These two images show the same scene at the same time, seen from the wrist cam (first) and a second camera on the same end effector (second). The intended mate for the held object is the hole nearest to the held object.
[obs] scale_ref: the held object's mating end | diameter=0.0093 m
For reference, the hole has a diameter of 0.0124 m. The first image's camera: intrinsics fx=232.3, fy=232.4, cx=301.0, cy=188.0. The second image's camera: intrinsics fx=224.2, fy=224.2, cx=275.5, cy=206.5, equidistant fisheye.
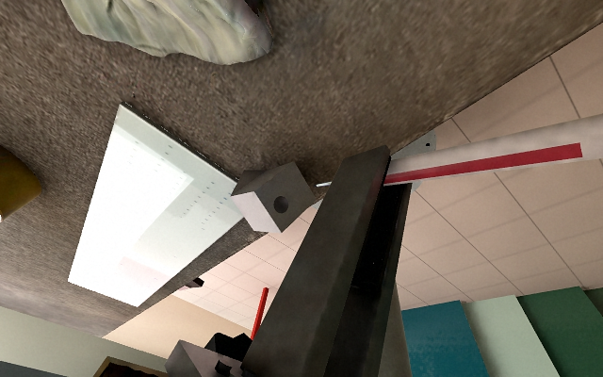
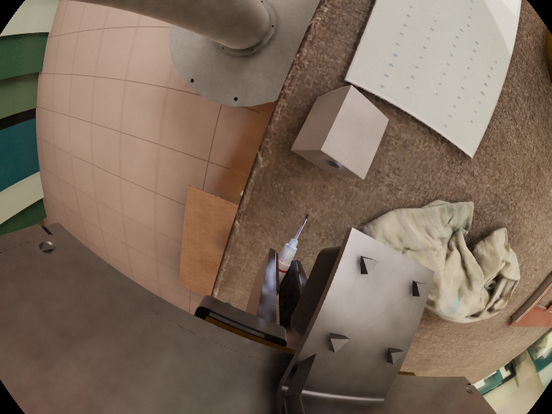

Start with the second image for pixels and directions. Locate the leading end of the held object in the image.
(308, 214)
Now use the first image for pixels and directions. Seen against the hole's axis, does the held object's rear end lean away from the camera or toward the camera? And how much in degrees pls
0°
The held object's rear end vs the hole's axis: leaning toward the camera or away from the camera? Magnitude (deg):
0°
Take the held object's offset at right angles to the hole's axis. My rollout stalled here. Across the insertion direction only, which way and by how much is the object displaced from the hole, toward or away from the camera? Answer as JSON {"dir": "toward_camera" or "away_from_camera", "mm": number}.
{"dir": "away_from_camera", "mm": 4}
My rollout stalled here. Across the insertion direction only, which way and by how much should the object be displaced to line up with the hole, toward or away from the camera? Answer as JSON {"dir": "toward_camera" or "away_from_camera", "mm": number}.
{"dir": "toward_camera", "mm": 4}
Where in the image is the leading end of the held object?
(314, 186)
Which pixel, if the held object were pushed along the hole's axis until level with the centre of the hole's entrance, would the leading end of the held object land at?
(284, 191)
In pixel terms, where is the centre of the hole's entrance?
(281, 204)
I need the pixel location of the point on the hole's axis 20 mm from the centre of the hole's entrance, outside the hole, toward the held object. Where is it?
(297, 203)
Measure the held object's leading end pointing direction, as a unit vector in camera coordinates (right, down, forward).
[-0.59, 0.10, 0.80]
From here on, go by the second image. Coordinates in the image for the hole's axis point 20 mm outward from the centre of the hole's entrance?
(316, 192)
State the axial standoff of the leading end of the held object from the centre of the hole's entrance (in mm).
34
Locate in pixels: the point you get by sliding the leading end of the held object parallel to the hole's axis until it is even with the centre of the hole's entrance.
(331, 167)
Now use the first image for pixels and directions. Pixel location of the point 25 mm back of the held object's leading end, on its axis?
(344, 180)
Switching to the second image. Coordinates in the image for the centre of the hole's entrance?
(330, 163)
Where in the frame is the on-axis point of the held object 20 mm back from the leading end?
(294, 240)
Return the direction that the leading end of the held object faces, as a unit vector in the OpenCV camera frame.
[0.45, -0.89, -0.06]
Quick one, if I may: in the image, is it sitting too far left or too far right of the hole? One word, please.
right
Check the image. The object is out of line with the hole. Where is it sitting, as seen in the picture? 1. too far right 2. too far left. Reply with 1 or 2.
1
